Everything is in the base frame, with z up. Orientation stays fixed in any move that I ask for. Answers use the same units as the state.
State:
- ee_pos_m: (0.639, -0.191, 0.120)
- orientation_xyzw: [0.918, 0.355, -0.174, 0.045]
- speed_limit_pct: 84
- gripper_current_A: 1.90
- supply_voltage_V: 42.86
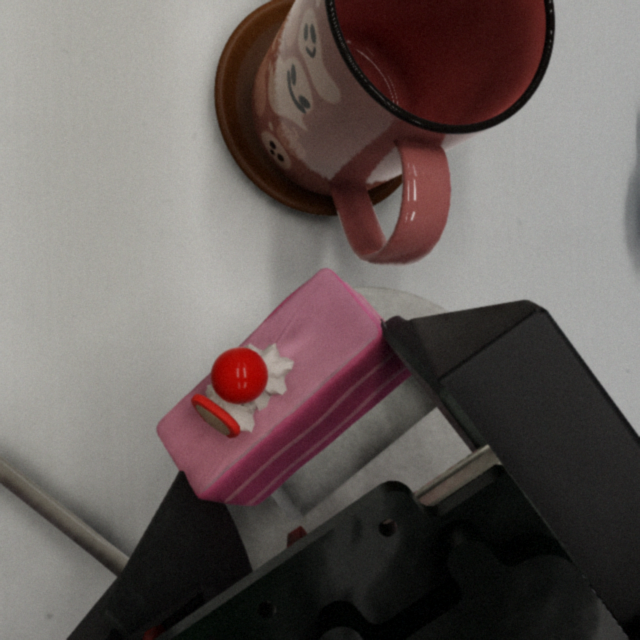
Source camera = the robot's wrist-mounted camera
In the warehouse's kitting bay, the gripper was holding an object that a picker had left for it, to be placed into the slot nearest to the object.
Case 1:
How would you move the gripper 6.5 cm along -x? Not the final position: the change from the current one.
(-0.065, 0.000, 0.000)

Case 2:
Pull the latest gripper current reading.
1.90 A
